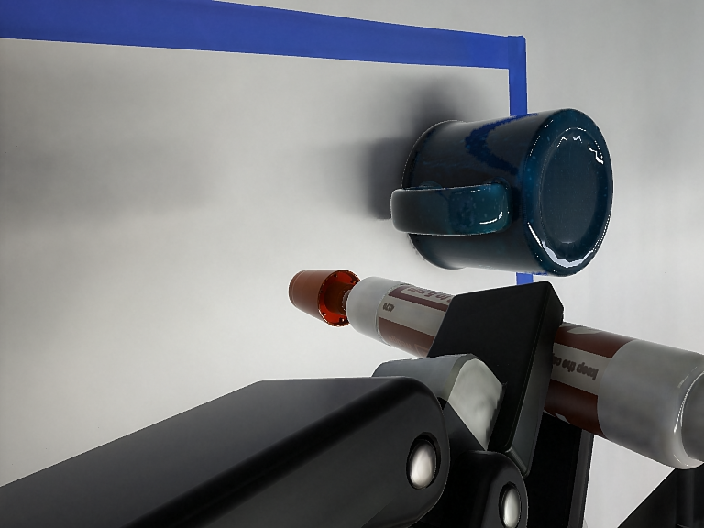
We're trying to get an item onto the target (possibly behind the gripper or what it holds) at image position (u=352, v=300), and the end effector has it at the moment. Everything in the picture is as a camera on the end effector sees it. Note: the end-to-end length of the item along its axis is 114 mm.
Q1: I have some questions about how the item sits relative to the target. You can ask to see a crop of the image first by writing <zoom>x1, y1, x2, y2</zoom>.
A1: <zoom>330, 200, 500, 370</zoom>
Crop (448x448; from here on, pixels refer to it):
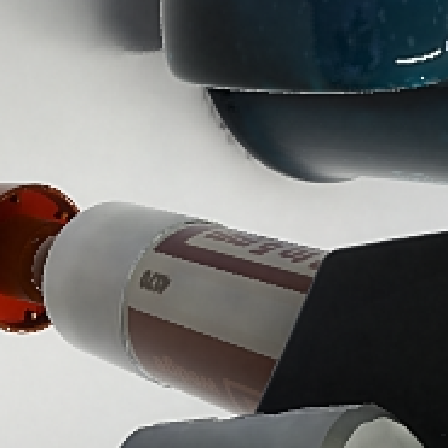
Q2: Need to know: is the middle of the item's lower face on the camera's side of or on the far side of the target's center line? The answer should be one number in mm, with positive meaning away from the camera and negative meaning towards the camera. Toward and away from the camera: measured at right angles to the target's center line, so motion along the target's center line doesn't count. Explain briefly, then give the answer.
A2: Leading end at [109, 277], target at [58, 265]
Gap along the axis ≈ 10.3 mm
Pushed straight on, it lands at [55, 265]
Its miss has a component of 2.3 px towards the camera
Scale that way ≈ 6.5 px/mm
Offset = 2.3 / 6.5 = 0.4 mm
Final answer: -0.4
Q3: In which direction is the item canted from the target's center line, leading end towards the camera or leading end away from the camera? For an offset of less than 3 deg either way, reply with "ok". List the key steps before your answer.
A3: If it were straight, the item would be seen about 41° from end-on
It's seen about 33° from end-on
Its rear end leans 41 - 33 = 8° towards the camera, so its leading end points away from the camera
Final answer: Away
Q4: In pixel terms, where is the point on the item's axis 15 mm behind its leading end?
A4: [184, 302]
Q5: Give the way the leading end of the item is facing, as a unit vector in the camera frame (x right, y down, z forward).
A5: [-0.49, -0.10, 0.87]
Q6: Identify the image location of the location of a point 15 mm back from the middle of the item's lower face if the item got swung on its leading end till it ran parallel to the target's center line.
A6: [200, 298]
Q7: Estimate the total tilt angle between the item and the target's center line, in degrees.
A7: 8 deg
